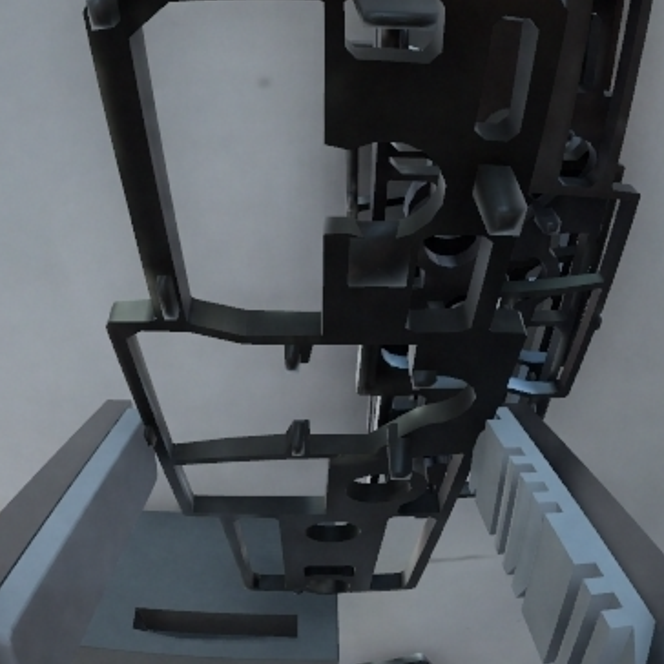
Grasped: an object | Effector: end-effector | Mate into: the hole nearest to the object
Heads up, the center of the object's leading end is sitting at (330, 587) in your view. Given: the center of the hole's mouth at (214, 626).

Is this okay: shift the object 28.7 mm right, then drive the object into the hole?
Not yet. That move goes the wrong way. Tilt the object's tail end 2° right and 9° away from the camera, pivoting on its leading end. Move the object 28.7 mm left. Then slide it straight in.
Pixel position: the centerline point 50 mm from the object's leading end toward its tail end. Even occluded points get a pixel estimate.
(337, 491)
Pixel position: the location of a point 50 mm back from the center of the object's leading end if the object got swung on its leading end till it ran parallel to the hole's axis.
(343, 449)
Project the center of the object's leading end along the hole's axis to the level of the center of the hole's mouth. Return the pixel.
(327, 617)
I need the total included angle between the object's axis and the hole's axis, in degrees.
9°
